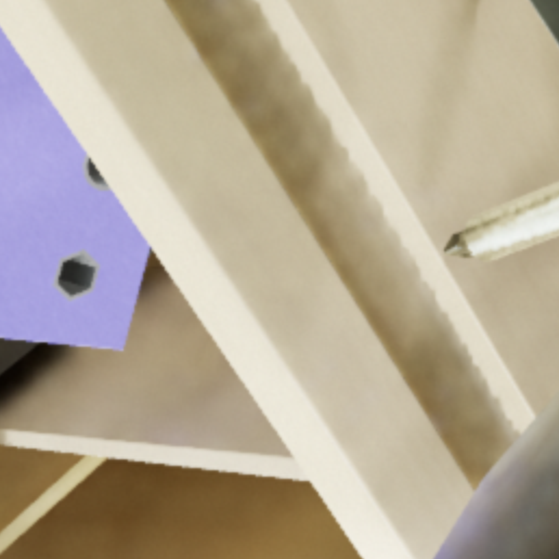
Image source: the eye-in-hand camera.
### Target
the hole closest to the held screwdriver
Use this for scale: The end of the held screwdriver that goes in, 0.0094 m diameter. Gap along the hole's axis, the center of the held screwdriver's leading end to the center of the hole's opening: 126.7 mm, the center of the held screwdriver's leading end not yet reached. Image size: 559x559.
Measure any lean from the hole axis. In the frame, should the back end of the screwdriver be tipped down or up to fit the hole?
down
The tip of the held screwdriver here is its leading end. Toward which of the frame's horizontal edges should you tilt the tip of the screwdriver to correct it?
Toward the top edge
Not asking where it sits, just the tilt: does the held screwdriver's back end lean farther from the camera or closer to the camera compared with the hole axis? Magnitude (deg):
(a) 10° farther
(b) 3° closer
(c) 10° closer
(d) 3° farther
c
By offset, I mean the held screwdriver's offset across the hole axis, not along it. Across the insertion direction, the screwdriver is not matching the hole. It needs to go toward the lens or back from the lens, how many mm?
Back from the lens, 6.5 mm.
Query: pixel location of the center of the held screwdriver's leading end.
(445, 252)
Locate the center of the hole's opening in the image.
(106, 164)
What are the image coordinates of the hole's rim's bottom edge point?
(101, 185)
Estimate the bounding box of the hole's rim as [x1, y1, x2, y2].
[87, 143, 125, 185]
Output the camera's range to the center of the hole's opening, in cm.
36.5 cm
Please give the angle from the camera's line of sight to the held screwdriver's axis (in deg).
43°
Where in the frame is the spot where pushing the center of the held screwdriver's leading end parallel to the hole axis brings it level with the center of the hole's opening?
(80, 179)
